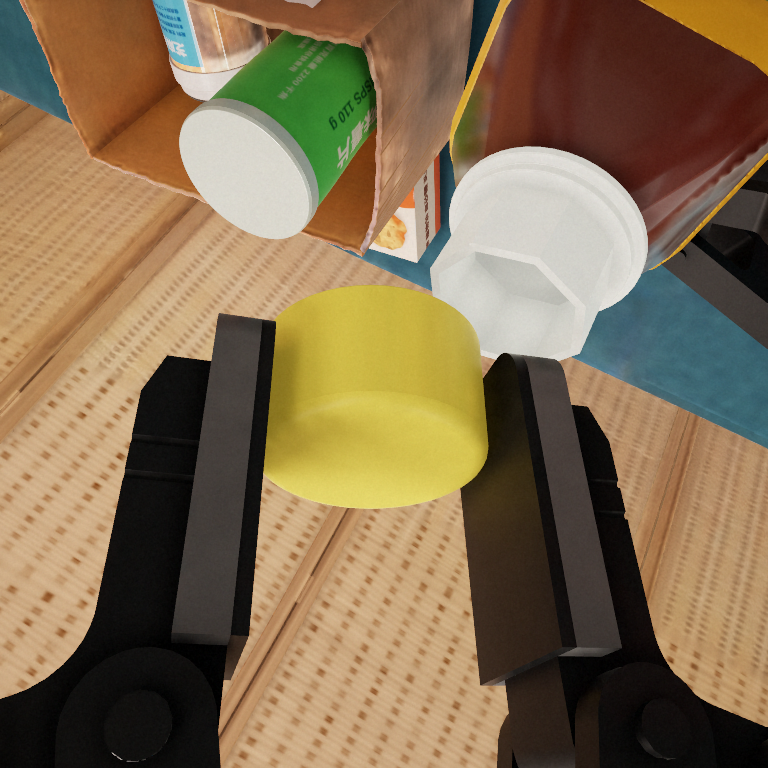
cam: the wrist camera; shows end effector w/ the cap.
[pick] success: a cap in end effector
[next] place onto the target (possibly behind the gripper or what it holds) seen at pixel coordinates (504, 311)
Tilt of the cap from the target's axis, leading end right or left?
Left

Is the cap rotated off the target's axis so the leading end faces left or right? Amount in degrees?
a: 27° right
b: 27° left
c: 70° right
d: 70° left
b

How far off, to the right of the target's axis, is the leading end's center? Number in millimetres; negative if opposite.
-13

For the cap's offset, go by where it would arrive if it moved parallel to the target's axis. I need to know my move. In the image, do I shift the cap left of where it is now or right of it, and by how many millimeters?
Right of it, 13 mm
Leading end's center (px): (371, 356)
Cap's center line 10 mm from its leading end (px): (371, 416)
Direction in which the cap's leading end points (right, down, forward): [-0.01, -0.84, 0.55]
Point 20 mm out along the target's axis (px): (450, 411)

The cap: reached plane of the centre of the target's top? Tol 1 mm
No
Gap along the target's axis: 17 mm
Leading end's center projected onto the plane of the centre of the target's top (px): (420, 279)
